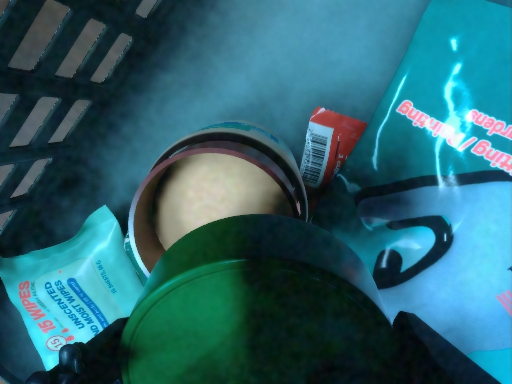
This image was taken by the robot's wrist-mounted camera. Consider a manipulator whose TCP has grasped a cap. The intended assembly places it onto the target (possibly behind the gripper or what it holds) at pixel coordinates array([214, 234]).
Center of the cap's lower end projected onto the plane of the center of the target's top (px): (263, 279)
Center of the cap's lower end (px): (260, 321)
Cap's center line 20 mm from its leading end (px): (258, 380)

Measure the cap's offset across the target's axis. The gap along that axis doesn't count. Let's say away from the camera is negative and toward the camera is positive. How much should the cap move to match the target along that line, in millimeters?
+12 mm

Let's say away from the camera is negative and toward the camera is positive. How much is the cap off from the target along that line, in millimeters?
-12 mm

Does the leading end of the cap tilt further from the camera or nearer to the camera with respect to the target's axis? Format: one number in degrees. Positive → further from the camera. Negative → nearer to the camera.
-6
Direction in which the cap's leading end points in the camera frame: [0.04, -0.36, 0.93]
